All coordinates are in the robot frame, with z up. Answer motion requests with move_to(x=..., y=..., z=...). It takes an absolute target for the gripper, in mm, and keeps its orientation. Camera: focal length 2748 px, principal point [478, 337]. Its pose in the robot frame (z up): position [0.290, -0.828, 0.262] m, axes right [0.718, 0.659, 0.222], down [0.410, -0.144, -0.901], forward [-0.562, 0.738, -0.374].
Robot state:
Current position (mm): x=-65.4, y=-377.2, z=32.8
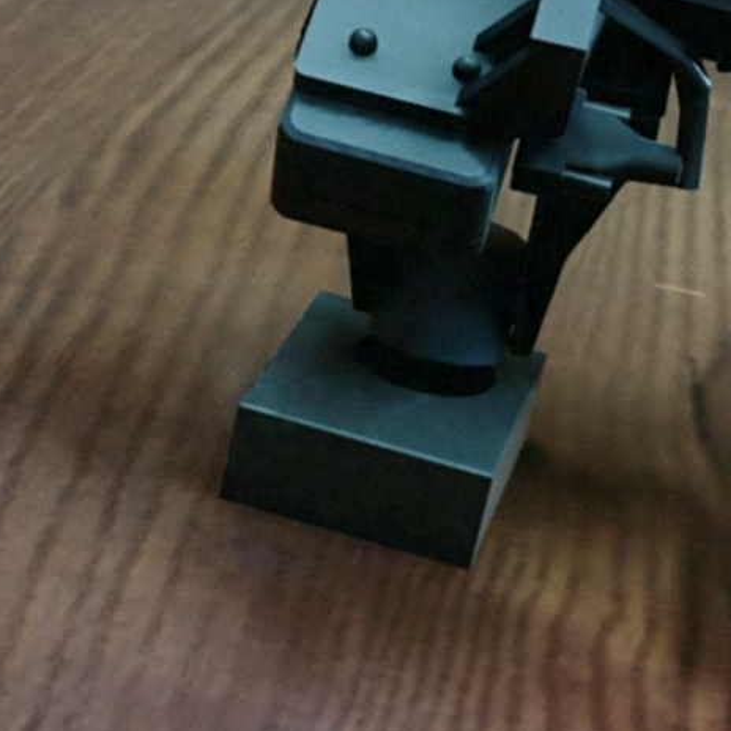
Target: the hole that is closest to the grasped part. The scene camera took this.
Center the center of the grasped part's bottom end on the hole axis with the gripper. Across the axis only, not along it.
move_to(x=-65.0, y=-379.3, z=32.8)
